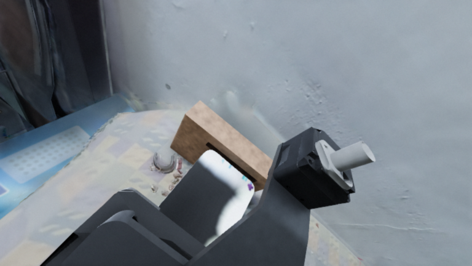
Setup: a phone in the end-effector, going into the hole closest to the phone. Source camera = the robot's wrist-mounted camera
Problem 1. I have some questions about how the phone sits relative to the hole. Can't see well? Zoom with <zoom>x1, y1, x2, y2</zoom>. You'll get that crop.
<zoom>140, 90, 310, 260</zoom>
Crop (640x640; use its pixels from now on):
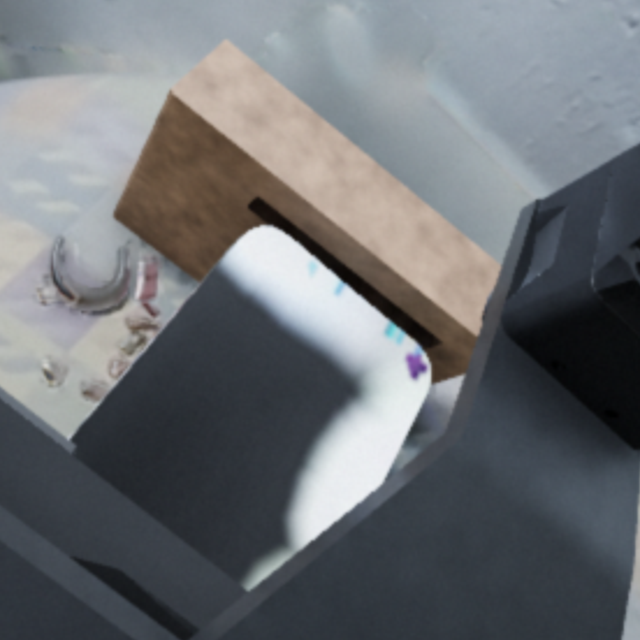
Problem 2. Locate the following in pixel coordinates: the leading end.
[348, 291]
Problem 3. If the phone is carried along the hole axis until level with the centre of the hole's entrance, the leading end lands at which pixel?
[353, 283]
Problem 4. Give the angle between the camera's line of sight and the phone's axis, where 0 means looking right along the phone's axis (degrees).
67
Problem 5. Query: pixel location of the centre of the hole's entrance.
[345, 275]
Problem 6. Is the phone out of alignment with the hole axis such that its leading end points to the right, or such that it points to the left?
Right
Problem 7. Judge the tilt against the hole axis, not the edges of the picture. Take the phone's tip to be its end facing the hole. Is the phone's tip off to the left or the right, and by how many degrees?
The right, 4°
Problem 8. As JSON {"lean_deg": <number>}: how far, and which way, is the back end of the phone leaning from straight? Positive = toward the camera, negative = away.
{"lean_deg": -6}
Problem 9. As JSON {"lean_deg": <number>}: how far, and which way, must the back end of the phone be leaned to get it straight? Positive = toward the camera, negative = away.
{"lean_deg": 6}
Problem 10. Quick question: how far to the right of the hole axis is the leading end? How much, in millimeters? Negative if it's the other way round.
+3.1
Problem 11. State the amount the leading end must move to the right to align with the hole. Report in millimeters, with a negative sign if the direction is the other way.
-3.1
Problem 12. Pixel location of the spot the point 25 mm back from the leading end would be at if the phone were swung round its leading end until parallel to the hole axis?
[308, 364]
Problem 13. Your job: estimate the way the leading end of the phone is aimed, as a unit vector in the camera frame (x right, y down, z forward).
[0.50, -0.66, 0.55]
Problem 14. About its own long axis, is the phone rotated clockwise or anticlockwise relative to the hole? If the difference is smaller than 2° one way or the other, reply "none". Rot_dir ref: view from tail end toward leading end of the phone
none
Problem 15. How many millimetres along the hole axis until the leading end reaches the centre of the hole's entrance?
3.2 mm
